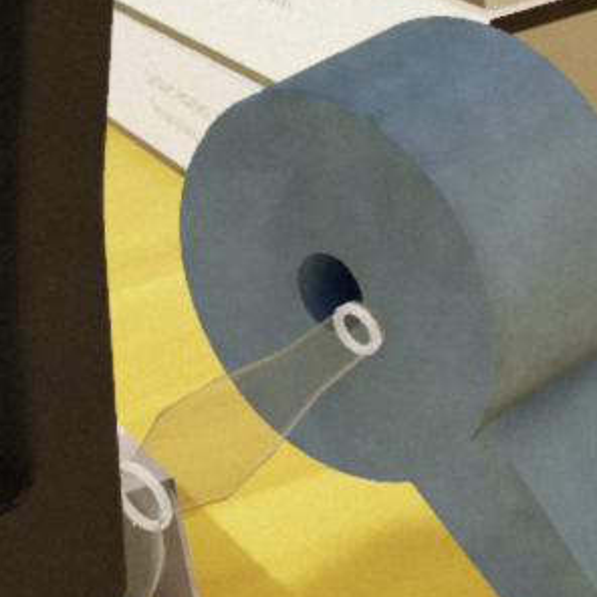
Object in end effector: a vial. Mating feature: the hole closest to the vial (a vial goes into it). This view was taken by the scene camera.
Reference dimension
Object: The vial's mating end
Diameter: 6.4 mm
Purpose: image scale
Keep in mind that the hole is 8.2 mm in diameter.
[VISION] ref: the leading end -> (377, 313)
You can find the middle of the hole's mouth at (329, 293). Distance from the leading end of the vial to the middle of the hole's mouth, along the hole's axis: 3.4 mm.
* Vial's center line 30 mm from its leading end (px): (156, 484)
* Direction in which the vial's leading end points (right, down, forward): [0.67, -0.52, 0.52]
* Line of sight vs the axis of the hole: 48°
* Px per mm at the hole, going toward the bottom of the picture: 10.6
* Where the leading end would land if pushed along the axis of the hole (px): (401, 299)
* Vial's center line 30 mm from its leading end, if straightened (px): (151, 445)
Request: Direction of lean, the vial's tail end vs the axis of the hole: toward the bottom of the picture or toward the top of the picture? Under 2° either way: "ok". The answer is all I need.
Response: Down
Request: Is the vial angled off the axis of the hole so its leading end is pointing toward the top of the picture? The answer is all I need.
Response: Yes
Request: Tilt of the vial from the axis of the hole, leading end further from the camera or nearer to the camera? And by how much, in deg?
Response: Nearer, 5°
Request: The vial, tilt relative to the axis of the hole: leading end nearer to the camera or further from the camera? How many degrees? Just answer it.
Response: Nearer, 5°
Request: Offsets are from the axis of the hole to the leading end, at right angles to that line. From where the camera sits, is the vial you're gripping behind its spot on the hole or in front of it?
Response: In front
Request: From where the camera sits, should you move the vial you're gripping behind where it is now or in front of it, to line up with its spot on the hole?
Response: Behind
